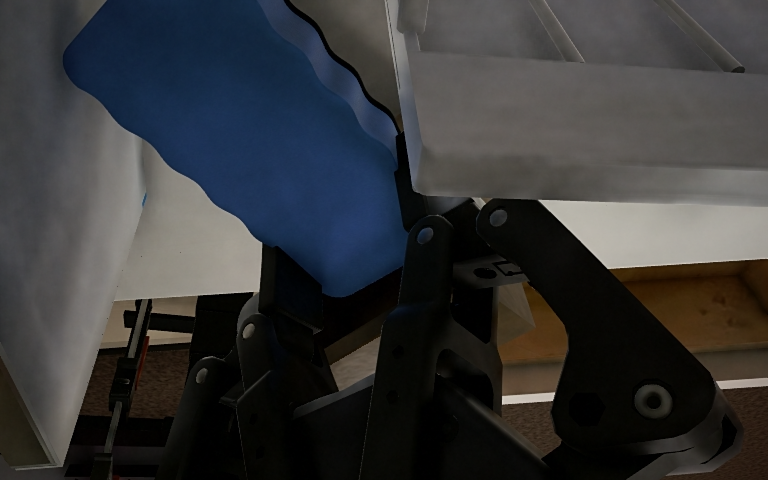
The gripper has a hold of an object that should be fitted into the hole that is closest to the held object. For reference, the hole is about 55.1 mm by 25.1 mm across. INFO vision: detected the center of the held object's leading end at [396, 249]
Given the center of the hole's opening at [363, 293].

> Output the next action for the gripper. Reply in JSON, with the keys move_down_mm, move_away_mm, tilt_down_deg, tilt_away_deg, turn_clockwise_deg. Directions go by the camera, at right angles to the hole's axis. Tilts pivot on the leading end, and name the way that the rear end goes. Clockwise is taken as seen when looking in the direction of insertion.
{"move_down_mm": 19.1, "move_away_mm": 6.8, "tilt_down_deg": 9, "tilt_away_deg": -5, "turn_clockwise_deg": 0}
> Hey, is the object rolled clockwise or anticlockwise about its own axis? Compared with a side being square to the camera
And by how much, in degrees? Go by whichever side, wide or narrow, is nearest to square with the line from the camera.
Clockwise, 28.3°
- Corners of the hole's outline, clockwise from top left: [312, 300], [418, 228], [428, 285], [311, 356]
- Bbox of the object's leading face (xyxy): [344, 197, 454, 300]
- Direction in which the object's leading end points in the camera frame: [0.62, 0.61, 0.48]
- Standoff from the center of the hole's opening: 3.3 mm
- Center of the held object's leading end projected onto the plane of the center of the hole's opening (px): [402, 253]
